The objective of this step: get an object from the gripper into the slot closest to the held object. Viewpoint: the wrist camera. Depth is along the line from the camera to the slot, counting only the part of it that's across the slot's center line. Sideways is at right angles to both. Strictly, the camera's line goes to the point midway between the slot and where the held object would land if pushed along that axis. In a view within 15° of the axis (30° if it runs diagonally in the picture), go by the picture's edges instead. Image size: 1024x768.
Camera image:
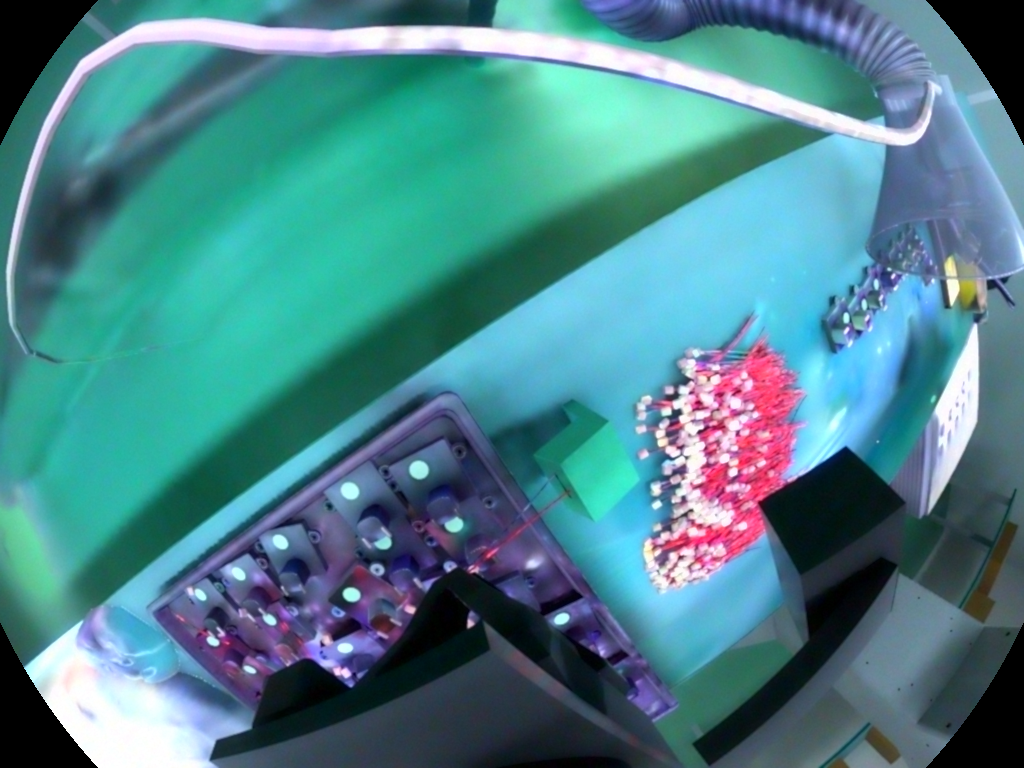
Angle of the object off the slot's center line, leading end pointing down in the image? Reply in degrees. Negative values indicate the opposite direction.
-3

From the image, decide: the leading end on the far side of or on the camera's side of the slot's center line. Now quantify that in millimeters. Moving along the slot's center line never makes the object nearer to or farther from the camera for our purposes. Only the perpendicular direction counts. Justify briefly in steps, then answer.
Leading end at (563, 481), slot at (563, 486)
Gap along the axis ≈ 0.7 mm
Pushed straight in, it lands at (564, 480)
Its miss has a component of 5.2 px towards the camera
Scale that way ≈ 0.63 px/mm
Offset = 5.2 / 0.63 = 8.3 mm
Answer: 8.3 mm to the camera's side
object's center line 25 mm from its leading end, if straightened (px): (519, 518)
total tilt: 3 degrees
